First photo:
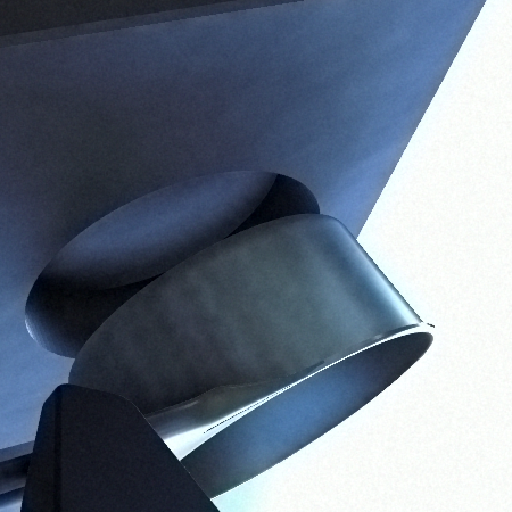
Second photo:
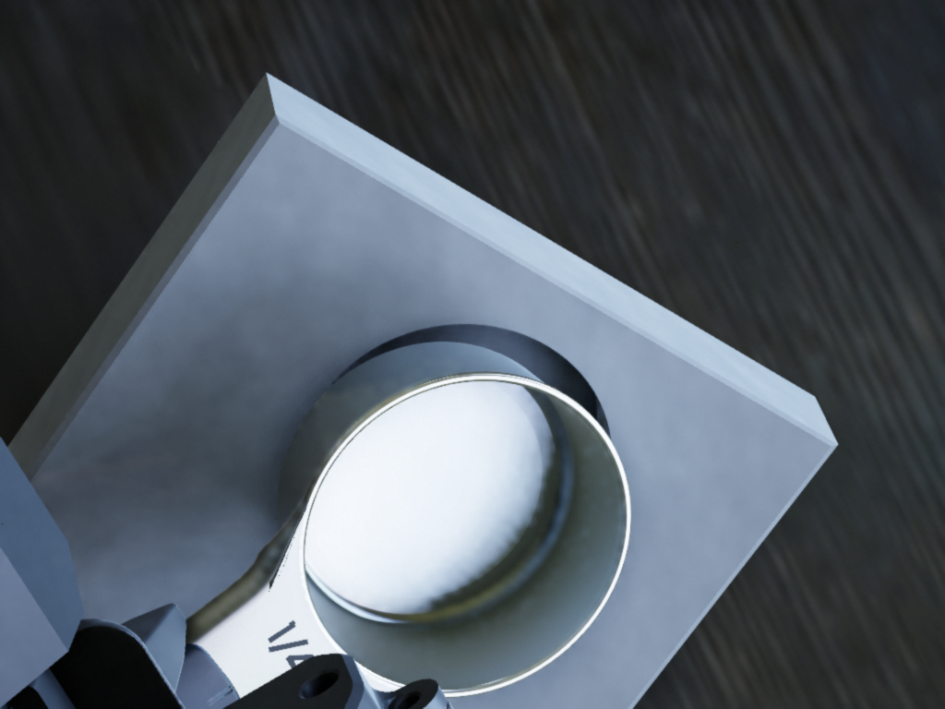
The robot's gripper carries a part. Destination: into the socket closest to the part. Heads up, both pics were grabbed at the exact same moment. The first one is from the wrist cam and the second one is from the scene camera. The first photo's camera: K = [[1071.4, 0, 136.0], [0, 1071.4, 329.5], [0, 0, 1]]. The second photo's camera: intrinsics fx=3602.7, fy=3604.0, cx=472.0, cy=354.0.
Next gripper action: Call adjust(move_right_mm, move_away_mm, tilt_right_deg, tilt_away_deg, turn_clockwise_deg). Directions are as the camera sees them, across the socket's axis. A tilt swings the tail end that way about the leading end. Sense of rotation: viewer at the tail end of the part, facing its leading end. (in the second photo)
adjust(6.0, 5.2, -11, 3, 0)
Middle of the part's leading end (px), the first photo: [203, 307]
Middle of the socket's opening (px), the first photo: [175, 274]
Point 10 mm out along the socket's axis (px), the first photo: [195, 319]
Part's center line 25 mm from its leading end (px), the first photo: [280, 430]
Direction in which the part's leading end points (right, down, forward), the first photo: [-0.48, -0.82, 0.31]
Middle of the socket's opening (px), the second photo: [454, 468]
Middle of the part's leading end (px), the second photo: [424, 483]
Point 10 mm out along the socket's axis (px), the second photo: [462, 494]
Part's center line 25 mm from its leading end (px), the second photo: [465, 537]
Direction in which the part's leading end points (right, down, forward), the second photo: [-0.30, -0.33, 0.89]
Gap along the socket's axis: 12.1 mm
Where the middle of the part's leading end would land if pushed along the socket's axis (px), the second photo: [416, 452]
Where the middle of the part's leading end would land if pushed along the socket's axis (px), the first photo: [178, 251]
